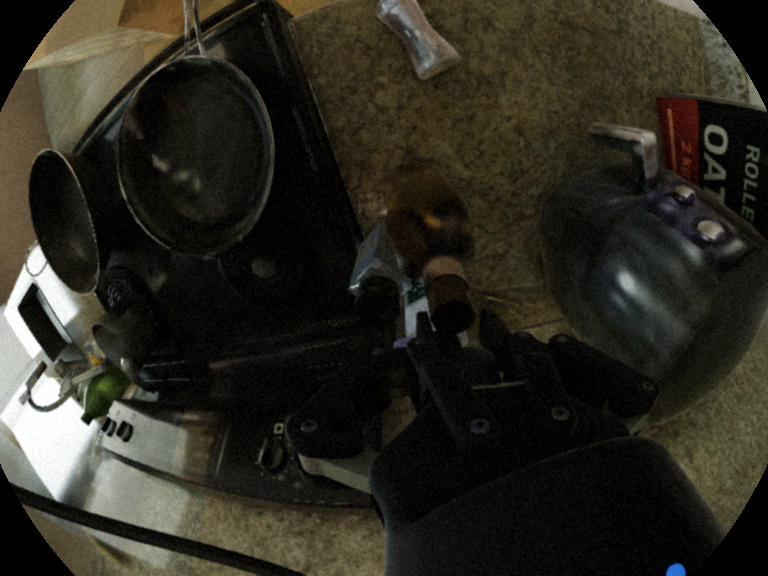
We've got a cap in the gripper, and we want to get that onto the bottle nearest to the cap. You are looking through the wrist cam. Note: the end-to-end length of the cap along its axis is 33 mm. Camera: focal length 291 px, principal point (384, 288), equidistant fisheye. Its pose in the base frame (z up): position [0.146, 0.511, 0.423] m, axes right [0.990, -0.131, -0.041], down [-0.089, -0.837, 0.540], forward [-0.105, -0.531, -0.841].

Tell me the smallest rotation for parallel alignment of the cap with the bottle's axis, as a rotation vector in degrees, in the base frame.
[-4, -1, 0]
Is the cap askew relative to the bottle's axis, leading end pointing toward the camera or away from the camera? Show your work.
Leading end at (465, 365)
10 mm back along its center line: (468, 381)
If it were straight, that would be at (468, 380)
The difference has a component of 0.9 px away from the camera
At about 1.24 px/mm, that's 0.9 / 1.24 = 0.7 mm
Its rear end leans asin(0.7 / 10) = 4° that way, so its leading end points toward the camera
=> Toward
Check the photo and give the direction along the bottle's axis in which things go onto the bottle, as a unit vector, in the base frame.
[0.00, 0.00, -1.00]
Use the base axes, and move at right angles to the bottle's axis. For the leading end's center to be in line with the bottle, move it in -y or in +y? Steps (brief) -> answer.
Move right ≈ -0.4 mm, along [0.98, 0.19, 0.00]
Move away from the camera ≈ -10.3 mm, along [0.19, -0.98, 0.00]
y: -0.4 × 0.19 + -10.3 × -0.98 = 10.0 mm
=> +y
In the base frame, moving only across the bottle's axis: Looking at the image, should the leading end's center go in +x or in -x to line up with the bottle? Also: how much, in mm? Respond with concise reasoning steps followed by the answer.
Move right ≈ -0.4 mm, along [0.98, 0.19, 0.00]
Move away from the camera ≈ -10.3 mm, along [0.19, -0.98, 0.00]
x: -0.4 × 0.98 + -10.3 × 0.19 = -2.3 mm
=> 2.3 mm -x
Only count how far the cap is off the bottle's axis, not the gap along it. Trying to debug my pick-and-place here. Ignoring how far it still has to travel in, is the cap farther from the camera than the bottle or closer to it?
Farther
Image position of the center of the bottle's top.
(453, 318)
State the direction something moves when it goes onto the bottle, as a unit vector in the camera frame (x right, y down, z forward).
[0.04, -0.54, 0.84]
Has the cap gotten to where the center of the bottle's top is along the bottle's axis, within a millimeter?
No
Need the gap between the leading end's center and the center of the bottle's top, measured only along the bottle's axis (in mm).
25.7
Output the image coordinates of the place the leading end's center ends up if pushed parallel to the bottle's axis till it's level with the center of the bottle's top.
(457, 331)
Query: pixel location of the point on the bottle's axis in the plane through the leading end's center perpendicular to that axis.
(461, 351)
